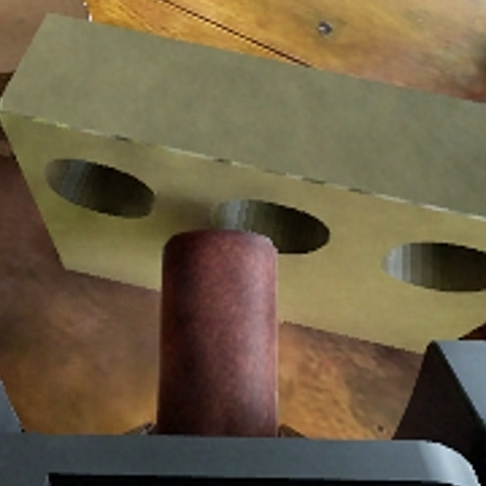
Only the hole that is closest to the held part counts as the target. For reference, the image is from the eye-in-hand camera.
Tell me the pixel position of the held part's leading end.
[219, 236]
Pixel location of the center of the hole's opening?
[269, 229]
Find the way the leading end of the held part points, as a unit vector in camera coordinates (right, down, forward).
[0.02, -0.93, 0.36]
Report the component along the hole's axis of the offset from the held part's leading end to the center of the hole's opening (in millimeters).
5.5 mm
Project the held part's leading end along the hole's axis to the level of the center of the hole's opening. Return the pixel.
[223, 219]
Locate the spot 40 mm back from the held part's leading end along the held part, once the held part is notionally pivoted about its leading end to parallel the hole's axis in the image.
[185, 379]
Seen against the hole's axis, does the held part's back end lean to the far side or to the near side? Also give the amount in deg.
far side, 13°
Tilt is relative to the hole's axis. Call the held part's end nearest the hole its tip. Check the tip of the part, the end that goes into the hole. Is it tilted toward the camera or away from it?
Toward the camera
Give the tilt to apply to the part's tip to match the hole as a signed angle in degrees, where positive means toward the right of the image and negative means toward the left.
+12°
